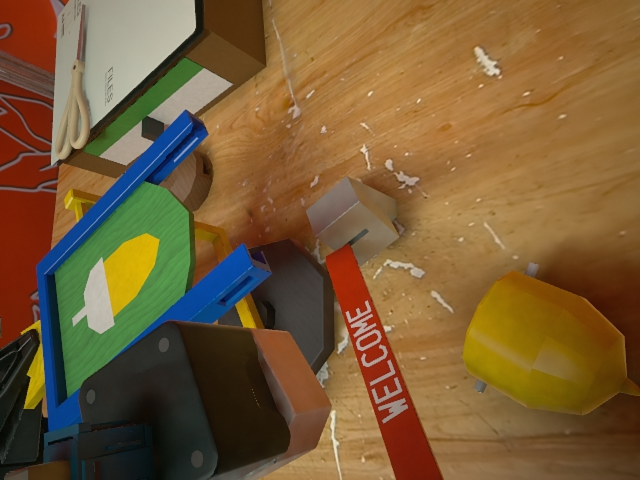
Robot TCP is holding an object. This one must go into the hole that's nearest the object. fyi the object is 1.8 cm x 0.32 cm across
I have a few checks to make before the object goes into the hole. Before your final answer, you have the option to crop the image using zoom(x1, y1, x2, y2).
zoom(260, 220, 400, 360)
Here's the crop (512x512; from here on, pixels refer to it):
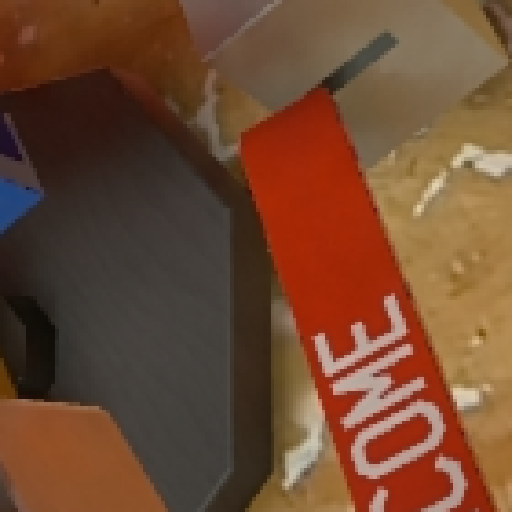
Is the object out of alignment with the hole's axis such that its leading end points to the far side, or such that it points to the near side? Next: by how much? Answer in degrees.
0°
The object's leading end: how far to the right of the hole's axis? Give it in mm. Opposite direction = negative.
-13
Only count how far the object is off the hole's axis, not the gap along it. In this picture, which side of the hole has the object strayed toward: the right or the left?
It has strayed toward the left.
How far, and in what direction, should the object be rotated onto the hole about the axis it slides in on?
9 degrees counterclockwise
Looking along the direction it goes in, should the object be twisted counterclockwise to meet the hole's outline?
Yes.
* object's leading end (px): [282, 111]
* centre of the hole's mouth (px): [349, 70]
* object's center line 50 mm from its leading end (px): [366, 344]
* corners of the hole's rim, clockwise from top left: [300, 98], [386, 30], [400, 41], [314, 109]
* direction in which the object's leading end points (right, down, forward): [-0.22, -0.66, 0.72]
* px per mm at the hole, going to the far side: 4.2
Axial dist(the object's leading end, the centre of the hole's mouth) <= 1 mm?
no
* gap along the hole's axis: 3 mm
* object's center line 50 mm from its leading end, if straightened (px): [373, 341]
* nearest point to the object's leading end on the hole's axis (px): [355, 82]
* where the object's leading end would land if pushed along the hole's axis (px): [277, 98]
